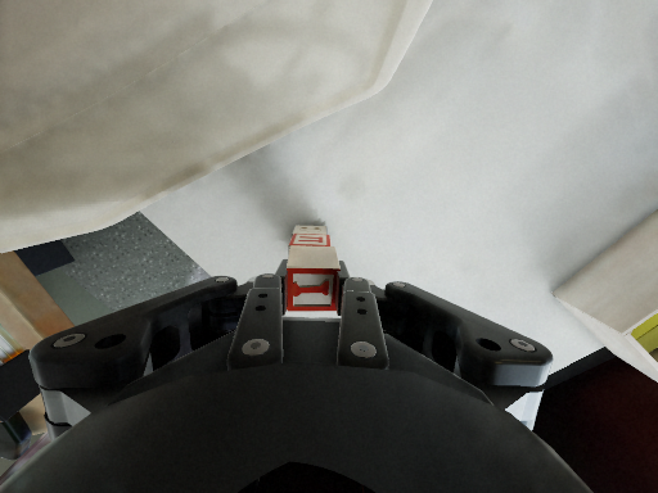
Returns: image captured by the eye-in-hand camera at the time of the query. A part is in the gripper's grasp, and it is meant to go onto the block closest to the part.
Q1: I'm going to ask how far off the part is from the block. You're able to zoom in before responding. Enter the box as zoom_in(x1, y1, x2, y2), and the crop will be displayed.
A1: zoom_in(240, 210, 370, 340)
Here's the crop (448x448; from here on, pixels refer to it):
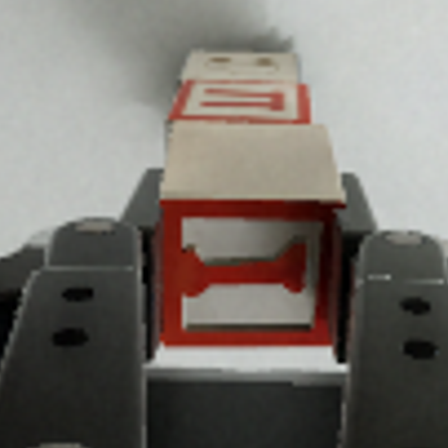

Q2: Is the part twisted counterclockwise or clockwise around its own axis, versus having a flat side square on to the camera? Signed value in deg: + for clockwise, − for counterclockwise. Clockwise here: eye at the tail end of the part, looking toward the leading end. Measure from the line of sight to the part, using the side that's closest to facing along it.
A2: +3

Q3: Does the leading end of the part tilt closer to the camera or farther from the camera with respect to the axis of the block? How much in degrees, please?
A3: closer, 5°

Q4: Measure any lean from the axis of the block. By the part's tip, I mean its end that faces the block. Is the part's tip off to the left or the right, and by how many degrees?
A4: The left, 4°

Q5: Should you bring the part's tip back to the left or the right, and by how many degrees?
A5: The right, 4°

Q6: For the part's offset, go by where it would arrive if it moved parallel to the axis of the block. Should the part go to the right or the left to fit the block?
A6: It should go to the left.

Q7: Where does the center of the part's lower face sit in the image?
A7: [248, 188]

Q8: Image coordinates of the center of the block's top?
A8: [238, 189]

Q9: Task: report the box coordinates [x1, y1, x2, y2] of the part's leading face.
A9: [172, 118, 328, 252]

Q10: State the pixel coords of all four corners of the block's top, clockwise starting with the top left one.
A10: [164, 118], [314, 123], [307, 256], [165, 252]

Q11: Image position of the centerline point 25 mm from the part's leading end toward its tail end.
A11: [250, 260]

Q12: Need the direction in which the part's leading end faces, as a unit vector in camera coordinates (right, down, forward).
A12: [-0.08, -0.42, 0.90]

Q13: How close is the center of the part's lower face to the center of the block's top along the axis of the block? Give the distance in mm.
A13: 5 mm

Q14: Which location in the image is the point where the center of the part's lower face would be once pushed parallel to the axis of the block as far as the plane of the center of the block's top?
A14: [249, 178]

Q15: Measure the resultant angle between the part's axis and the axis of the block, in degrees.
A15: 6°
